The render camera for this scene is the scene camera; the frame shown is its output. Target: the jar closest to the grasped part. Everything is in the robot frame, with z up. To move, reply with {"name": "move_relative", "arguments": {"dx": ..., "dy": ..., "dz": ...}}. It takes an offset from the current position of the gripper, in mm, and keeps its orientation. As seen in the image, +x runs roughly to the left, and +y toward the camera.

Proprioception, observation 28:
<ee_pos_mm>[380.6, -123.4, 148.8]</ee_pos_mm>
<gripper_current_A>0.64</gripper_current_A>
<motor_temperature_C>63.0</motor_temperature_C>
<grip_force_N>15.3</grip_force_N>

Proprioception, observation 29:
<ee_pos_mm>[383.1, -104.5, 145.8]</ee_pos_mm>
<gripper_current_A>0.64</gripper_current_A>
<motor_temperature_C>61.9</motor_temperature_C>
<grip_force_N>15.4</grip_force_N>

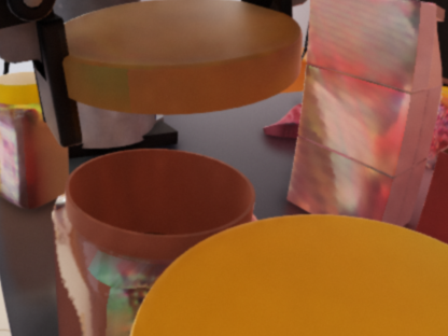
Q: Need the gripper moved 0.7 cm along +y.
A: {"name": "move_relative", "arguments": {"dx": 0.0, "dy": 7.0, "dz": 0.0}}
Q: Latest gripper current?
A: 0.64 A
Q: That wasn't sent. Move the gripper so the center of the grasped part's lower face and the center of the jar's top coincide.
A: {"name": "move_relative", "arguments": {"dx": 1.8, "dy": -14.7, "dz": -51.1}}
